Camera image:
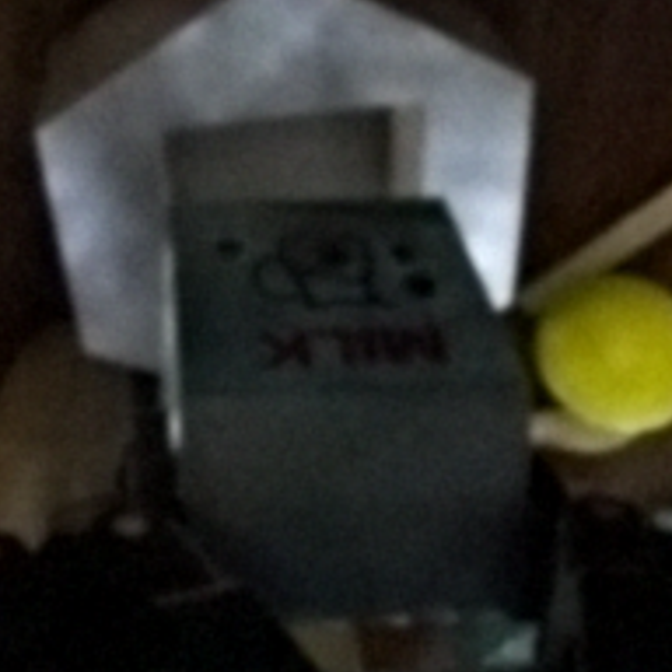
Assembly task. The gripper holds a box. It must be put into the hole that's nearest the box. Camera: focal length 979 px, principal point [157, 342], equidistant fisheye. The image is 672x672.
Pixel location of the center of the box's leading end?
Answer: [295, 301]
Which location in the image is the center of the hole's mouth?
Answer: [297, 224]
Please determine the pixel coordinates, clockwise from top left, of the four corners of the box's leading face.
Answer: [164, 192], [444, 193], [402, 391], [163, 396]
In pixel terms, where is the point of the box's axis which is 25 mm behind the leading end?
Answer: [314, 387]
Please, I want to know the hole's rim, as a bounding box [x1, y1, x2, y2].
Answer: [153, 101, 426, 333]
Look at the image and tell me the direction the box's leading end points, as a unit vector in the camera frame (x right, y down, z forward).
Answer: [-0.03, -0.65, 0.76]
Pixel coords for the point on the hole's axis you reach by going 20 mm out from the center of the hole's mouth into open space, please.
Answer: [311, 278]
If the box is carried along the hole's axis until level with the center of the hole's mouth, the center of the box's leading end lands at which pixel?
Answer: [275, 211]
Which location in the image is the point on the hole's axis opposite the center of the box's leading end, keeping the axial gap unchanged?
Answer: [320, 314]
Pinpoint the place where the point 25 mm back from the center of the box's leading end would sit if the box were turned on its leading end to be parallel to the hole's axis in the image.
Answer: [315, 389]
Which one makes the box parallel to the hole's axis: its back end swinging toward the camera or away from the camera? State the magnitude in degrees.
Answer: Away, 0.8 degrees
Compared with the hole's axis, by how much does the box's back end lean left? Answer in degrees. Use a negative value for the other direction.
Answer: 0.1
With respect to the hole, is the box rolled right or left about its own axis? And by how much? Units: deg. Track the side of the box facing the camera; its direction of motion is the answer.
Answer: Right, 7.2 degrees
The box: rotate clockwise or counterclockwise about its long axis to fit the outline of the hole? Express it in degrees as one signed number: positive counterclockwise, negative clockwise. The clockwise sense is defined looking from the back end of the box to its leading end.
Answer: 7.2
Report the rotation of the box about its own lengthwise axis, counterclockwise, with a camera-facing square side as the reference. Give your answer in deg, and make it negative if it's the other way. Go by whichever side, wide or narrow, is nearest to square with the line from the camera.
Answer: -14.9
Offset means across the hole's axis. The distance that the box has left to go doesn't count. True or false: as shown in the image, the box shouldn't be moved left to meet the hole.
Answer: True
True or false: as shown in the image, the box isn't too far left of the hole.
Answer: False
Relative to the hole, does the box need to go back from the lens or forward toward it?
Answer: Back from the lens, 4.8 mm.
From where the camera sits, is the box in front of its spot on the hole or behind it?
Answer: in front
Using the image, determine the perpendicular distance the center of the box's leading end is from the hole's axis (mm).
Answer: 6.3 mm
